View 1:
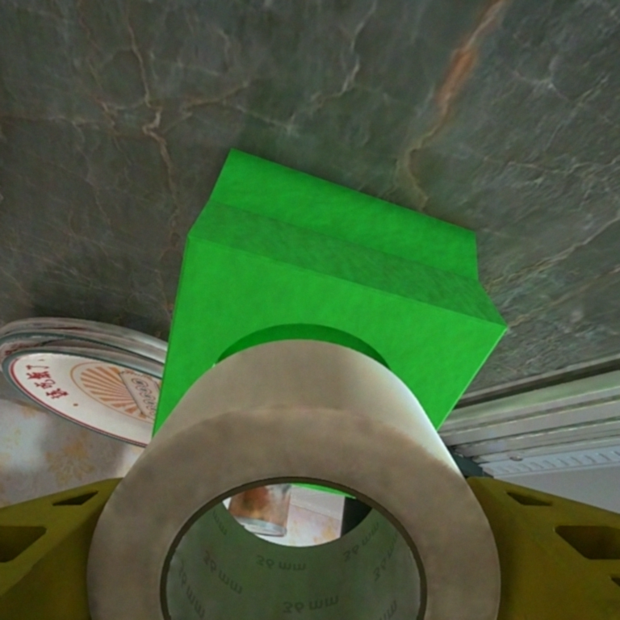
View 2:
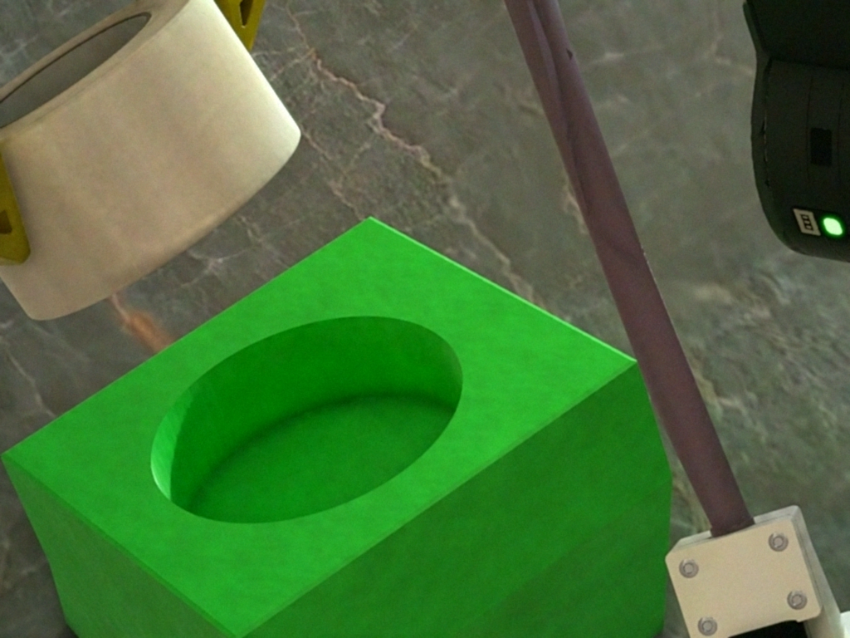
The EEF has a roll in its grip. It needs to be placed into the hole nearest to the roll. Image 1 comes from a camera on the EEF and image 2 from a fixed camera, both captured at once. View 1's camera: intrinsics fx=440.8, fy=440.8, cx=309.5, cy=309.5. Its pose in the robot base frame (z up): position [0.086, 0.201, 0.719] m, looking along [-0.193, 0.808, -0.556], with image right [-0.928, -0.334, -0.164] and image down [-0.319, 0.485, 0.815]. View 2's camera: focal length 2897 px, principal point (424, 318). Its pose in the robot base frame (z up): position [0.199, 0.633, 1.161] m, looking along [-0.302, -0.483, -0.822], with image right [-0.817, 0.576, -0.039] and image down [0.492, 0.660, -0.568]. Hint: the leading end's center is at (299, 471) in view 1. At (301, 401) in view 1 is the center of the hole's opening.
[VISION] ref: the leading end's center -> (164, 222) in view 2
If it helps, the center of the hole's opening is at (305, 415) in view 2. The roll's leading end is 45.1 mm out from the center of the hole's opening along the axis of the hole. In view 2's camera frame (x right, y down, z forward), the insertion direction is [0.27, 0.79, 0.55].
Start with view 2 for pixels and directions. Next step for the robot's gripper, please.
Tilt the roll's rear end 13° right and 17° toward the camera, pivoting on its leading end. Shift the roll 12.5 mm right and 16.9 mm toward the camera. Then push it straight in.
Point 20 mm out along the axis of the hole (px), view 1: (299, 447)
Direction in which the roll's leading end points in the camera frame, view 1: [0.00, -0.19, 0.98]
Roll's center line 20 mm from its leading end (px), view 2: (108, 141)
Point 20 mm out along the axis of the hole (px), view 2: (276, 339)
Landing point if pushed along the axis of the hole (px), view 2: (233, 395)
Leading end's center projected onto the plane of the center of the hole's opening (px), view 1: (303, 355)

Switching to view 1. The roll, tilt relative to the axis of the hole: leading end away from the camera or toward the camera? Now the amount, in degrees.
Away, 21°
